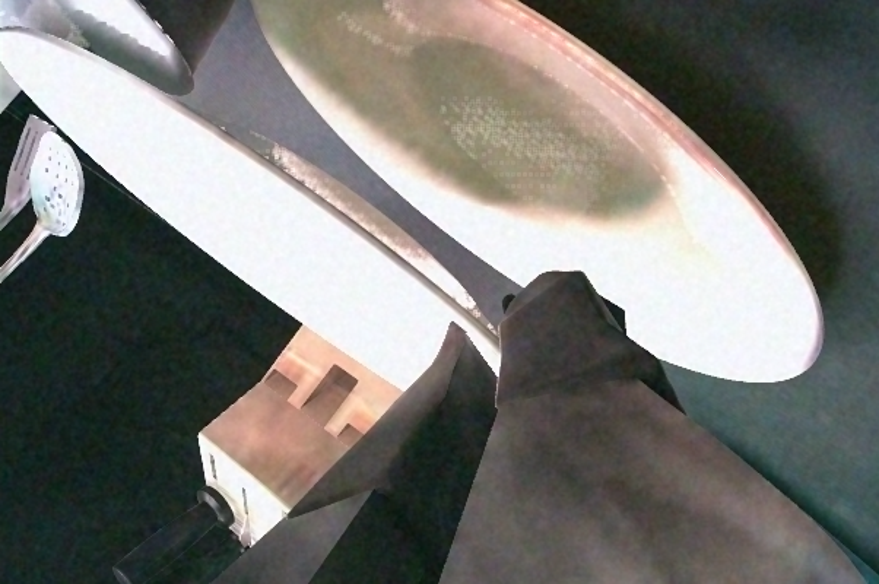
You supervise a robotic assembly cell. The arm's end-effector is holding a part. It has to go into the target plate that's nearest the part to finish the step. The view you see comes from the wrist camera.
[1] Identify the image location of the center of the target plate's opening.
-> (511, 193)
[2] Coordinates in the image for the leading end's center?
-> (344, 235)
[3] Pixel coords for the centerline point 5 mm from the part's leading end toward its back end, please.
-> (324, 262)
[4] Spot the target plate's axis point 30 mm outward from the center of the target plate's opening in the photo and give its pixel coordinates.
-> (394, 353)
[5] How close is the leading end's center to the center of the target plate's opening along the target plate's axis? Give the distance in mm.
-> 20.5 mm
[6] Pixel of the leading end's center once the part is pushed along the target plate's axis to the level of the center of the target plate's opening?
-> (427, 127)
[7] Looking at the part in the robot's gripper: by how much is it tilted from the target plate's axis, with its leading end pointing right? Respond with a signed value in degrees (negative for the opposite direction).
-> -1
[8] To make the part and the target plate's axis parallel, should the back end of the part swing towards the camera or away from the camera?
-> Away
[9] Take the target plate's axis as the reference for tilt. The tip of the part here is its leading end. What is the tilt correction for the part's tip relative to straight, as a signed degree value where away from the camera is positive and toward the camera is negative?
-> -3°
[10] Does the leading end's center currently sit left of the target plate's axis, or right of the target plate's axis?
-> Left
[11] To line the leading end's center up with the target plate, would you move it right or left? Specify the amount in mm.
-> 16.0 mm right
